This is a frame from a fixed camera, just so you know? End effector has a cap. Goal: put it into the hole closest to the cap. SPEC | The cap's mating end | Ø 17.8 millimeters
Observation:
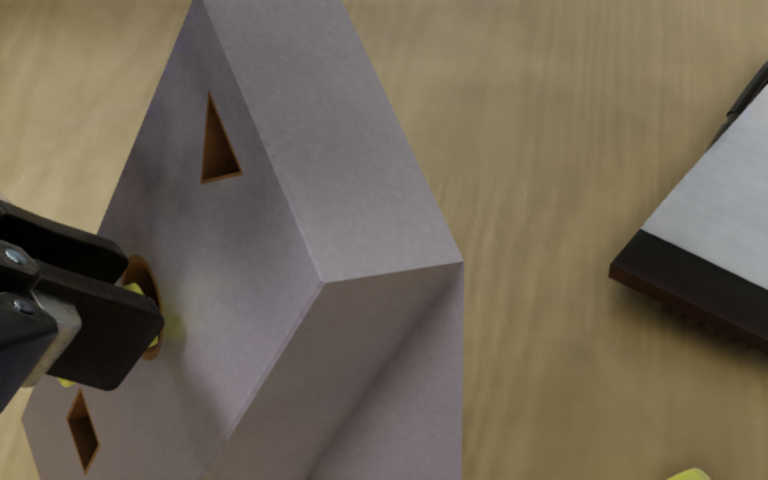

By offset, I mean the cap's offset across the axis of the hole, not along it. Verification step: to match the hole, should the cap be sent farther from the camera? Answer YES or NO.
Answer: YES
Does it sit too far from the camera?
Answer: No.
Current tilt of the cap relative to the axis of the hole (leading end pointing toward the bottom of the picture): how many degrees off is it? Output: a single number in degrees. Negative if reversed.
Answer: -12
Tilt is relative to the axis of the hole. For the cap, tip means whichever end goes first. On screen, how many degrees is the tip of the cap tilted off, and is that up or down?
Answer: 12°, up
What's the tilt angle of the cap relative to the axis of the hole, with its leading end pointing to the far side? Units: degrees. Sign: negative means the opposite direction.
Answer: -9
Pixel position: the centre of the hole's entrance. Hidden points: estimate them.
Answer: (141, 307)
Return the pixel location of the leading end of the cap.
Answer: (144, 313)
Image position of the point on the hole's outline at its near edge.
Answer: (159, 304)
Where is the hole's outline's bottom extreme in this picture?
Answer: (148, 354)
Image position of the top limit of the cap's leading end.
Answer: (133, 282)
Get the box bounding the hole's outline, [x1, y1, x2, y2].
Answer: [123, 261, 160, 354]
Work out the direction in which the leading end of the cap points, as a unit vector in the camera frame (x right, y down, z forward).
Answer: [0.87, -0.33, 0.36]
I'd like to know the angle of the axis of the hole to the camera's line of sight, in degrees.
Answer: 69°
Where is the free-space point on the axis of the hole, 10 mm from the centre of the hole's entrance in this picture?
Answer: (101, 314)
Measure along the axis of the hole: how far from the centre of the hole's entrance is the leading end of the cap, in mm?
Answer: 4.3 mm
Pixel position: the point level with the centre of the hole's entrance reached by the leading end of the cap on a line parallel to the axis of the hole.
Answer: (162, 310)
